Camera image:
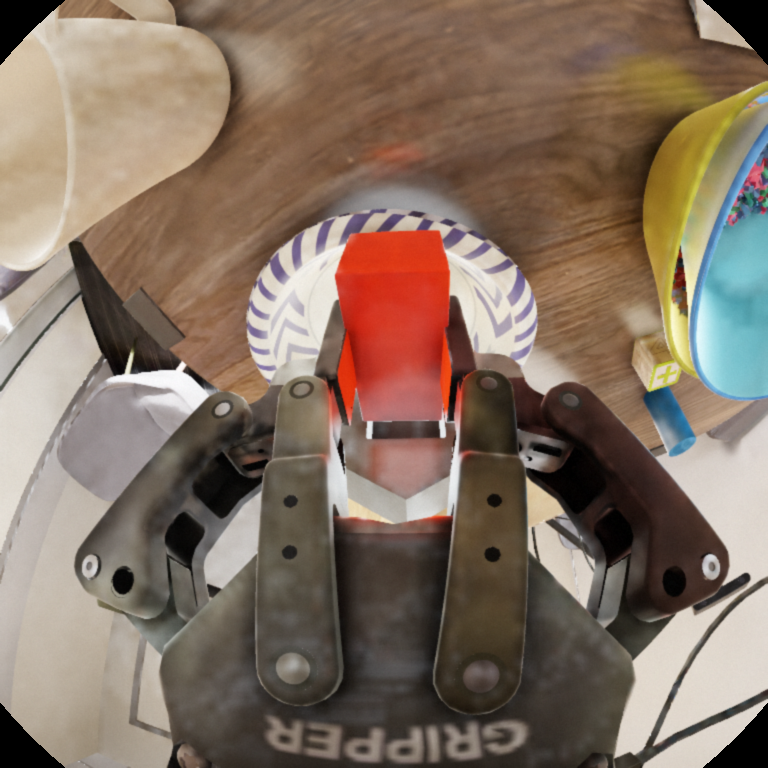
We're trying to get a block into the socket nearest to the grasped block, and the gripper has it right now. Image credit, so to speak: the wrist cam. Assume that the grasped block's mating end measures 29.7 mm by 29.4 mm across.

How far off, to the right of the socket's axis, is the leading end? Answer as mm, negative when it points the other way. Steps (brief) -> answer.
Leading end at [402, 392], socket at [405, 407]
Gap along the axis ≈ 6.0 mm
Pushed straight in, it lands at [402, 402]
Its miss has a component of 2.2 px to the left
Scale that way ≈ 2.48 px/mm
Offset = 2.2 / 2.48 = 0.9 mm
Answer: -0.9
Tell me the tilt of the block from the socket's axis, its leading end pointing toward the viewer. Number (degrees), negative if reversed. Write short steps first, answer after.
If it were straight, the block would be seen about 42° from end-on
It's seen about 43° from end-on
Its tail end leans 43 - 42 = 1° away from the viewer, so its leading end points toward the viewer
Answer: 1
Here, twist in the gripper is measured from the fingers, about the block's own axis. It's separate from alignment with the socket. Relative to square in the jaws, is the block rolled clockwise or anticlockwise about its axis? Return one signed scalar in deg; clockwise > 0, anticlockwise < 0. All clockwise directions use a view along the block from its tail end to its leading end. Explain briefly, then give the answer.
Across its leading end, its midline runs from [365, 393] to [440, 392]
Square in the fingers, that would run from [365, 393] to [440, 391]
So it's rolled about 2° clockwise
Answer: 2
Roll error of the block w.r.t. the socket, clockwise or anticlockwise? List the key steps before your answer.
Across its leading end, its midline runs from [365, 393] to [440, 392]
Matched to the socket, that would run from [365, 393] to [440, 391]
So it's rolled about 2° clockwise
Answer: Clockwise
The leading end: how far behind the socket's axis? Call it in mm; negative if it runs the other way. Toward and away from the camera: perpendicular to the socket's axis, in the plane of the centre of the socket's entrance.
2.6
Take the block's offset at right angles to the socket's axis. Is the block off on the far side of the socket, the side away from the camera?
Yes
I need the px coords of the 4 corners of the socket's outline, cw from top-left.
[369, 381], [439, 379], [446, 437], [365, 439]
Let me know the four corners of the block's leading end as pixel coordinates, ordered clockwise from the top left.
[368, 367], [438, 366], [442, 421], [361, 422]
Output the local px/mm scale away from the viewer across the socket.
1.9
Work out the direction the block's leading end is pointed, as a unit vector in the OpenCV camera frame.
[0.08, 0.70, 0.71]
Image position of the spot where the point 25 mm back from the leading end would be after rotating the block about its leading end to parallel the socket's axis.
[400, 344]
